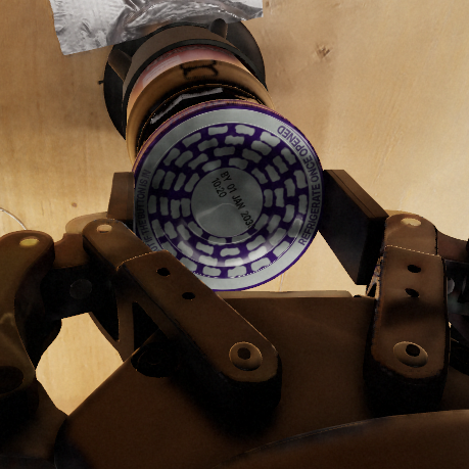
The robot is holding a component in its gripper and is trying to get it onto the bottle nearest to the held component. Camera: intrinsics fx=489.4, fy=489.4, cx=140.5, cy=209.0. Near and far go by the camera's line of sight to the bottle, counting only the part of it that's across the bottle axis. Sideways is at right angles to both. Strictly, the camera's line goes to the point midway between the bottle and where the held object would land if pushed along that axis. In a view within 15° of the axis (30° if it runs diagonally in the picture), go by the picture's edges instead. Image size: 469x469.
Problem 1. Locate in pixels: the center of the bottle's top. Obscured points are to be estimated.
(211, 165)
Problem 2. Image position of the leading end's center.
(223, 197)
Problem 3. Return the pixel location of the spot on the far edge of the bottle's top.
(232, 224)
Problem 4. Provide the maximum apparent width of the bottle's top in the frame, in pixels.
147
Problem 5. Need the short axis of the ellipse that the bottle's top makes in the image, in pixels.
132
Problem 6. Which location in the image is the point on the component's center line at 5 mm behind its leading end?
(225, 201)
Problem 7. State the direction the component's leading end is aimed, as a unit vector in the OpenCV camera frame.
[-0.01, -0.30, 0.96]
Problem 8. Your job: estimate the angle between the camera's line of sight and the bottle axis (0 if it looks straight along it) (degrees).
24
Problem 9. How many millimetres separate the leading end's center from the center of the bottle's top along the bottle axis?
33.2 mm
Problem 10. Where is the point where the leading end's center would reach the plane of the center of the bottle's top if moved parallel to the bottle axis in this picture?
(211, 161)
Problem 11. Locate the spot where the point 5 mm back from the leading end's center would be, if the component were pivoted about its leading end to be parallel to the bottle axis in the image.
(225, 203)
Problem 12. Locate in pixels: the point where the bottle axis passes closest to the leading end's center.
(224, 200)
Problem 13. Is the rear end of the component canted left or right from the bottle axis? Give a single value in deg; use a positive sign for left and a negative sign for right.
-4
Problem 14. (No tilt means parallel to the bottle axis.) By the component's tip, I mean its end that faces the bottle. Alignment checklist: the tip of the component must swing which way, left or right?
right
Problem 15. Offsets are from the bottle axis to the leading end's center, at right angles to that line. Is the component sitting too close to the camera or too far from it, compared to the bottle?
Too close
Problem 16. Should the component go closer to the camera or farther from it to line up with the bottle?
Farther
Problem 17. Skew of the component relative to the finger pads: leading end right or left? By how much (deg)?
0 degrees
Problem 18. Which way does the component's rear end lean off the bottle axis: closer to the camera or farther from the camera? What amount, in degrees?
10 degrees closer
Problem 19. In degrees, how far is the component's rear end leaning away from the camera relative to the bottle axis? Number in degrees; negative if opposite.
-10
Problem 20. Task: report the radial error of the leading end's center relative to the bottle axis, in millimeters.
1.5
